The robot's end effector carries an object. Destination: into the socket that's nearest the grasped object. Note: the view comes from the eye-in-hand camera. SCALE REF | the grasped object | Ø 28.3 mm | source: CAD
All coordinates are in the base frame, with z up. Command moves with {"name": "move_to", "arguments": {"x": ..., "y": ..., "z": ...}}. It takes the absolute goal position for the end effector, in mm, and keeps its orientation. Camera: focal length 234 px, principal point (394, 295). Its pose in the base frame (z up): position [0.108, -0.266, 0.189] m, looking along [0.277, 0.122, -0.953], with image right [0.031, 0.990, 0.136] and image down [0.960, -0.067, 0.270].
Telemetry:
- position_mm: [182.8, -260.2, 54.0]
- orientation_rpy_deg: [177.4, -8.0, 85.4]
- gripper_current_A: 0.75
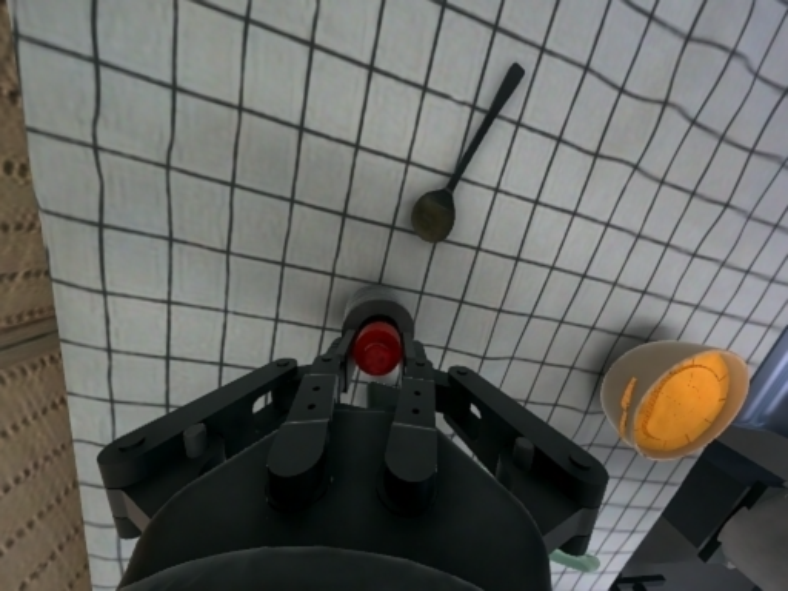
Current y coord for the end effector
-260.2 mm

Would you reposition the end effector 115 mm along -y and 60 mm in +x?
{"name": "move_to", "arguments": {"x": 242.8, "y": -375.2, "z": 54.0}}
